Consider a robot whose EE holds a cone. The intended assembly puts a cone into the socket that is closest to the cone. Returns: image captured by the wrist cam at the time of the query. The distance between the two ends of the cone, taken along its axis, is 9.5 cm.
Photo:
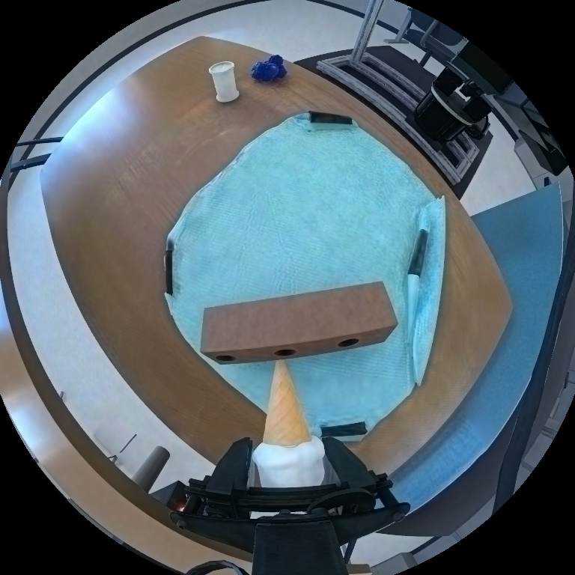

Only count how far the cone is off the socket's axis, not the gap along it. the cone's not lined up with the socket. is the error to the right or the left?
to the left
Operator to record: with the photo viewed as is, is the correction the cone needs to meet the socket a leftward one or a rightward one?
Rightward
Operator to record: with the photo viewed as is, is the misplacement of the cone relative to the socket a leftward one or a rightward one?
Leftward
